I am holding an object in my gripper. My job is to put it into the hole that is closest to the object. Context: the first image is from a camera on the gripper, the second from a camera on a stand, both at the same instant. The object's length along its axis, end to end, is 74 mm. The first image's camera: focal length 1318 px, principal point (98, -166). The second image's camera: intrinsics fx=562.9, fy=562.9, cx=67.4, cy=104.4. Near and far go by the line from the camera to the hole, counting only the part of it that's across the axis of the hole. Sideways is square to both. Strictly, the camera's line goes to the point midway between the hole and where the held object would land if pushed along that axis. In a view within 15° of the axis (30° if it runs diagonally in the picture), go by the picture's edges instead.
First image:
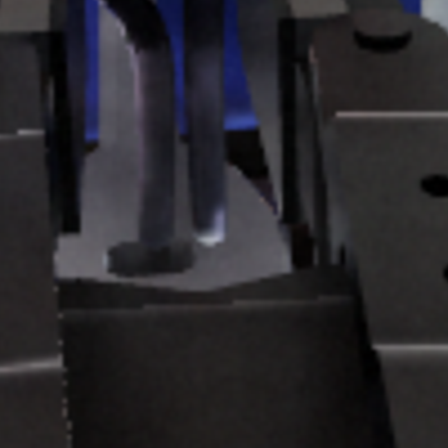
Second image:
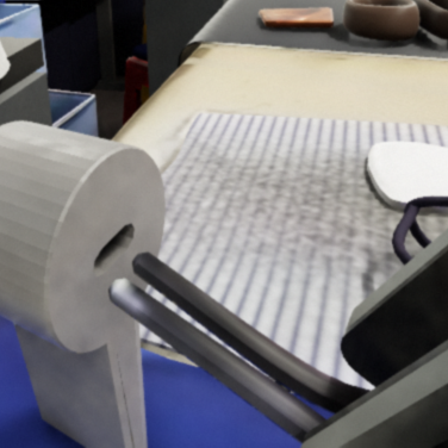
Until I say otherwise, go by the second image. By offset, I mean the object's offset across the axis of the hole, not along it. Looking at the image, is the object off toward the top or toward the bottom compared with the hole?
It's off toward the bottom of the image.

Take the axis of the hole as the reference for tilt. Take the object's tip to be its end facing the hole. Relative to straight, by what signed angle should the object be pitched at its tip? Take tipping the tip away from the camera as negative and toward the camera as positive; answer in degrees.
-14°

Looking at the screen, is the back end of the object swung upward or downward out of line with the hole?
downward

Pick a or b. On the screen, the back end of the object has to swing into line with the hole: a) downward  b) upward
b

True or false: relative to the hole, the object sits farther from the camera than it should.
False
